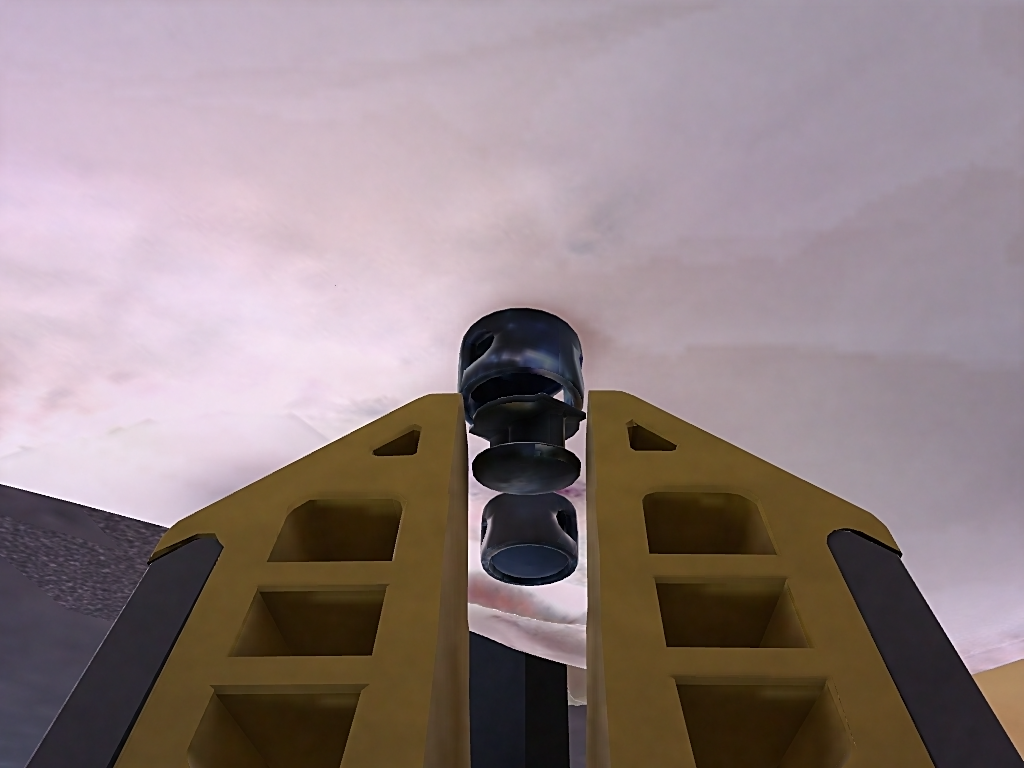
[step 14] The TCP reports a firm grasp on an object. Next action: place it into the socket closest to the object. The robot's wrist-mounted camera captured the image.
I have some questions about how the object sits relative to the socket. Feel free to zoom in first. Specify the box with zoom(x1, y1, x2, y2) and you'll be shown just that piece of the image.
zoom(400, 280, 630, 510)
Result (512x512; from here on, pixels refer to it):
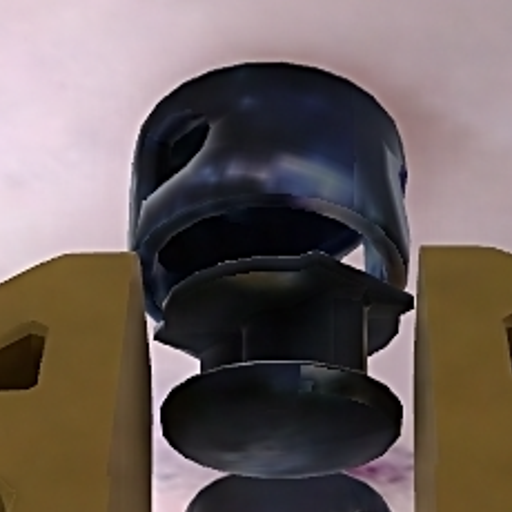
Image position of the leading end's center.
(281, 308)
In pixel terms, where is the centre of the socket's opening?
(268, 283)
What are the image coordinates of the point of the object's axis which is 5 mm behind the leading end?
(281, 391)
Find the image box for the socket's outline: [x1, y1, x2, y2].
[153, 209, 384, 350]
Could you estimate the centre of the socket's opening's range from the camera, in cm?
11.5 cm
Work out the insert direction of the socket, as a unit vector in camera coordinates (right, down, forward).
[0.01, -0.78, 0.63]
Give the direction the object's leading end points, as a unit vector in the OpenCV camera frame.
[0.01, -0.88, 0.47]
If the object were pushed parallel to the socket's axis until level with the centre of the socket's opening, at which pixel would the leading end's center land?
(281, 258)
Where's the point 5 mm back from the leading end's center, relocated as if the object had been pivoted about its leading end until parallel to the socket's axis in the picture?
(281, 382)
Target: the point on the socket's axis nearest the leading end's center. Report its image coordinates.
(268, 332)
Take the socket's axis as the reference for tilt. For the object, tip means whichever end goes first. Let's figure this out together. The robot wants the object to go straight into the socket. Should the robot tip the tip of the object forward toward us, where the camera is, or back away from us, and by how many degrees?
Back away from us, 11 degrees.
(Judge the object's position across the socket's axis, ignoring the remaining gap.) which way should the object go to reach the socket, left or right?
left
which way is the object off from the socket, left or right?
right
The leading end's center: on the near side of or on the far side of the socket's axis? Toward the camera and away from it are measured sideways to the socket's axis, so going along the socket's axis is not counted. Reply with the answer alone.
near side
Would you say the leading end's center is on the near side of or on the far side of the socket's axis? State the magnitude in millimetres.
near side, 2 mm
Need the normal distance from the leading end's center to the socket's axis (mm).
2 mm
